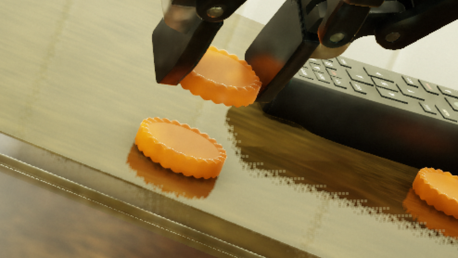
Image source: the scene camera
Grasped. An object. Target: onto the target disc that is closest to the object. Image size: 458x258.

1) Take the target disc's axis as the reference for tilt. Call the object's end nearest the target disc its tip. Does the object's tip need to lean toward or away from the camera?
It needs to lean toward the camera.
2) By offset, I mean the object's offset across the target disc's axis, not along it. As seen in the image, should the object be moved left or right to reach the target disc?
Left
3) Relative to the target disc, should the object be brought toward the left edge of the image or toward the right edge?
It should be brought toward the left edge.
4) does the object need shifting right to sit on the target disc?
no
